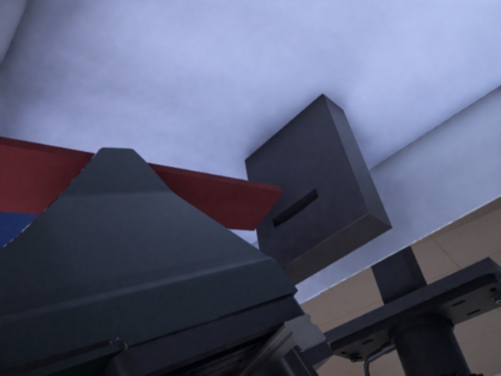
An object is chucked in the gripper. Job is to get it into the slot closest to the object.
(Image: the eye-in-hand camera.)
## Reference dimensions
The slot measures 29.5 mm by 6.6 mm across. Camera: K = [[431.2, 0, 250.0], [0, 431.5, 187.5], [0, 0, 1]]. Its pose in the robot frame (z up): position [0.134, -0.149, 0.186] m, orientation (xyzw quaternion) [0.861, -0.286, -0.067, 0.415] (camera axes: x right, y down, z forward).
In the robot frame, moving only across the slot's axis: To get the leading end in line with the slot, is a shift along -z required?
yes

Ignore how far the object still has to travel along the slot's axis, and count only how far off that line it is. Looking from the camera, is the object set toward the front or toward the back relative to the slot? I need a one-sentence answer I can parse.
It is set toward the back.

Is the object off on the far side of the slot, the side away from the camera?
Yes

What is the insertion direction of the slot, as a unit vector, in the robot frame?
[0.23, -0.97, 0.00]

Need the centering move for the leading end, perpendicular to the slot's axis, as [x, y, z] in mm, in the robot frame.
[6.8, 1.6, -1.1]

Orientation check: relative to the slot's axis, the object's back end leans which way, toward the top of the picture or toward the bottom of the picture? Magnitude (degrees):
down, 15 deg

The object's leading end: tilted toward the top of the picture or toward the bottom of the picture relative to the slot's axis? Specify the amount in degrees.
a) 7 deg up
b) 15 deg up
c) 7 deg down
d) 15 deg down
b

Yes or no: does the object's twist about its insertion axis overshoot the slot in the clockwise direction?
No

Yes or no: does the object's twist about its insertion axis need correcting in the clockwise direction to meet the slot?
Yes

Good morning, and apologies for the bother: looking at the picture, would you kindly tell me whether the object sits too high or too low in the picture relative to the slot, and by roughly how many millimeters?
Too low, by 6 mm

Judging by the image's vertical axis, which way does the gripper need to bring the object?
Up

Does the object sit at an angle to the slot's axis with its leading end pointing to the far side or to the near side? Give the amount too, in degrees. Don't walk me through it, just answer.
far side, 5 deg

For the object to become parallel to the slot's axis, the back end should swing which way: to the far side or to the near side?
far side

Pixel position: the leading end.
(266, 209)

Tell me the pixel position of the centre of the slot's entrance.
(294, 209)

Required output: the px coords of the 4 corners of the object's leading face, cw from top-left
(280, 186), (284, 192), (254, 231), (251, 225)

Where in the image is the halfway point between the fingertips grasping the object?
(81, 186)

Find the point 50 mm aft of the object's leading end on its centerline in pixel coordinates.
(175, 198)

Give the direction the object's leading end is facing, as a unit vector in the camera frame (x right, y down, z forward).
[0.77, 0.12, 0.62]

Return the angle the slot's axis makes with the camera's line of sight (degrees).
48 deg

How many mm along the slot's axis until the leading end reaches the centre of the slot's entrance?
13 mm

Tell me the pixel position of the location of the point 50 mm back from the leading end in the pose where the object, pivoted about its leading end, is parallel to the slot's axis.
(182, 167)

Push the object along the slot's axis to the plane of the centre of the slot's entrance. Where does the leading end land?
(284, 218)
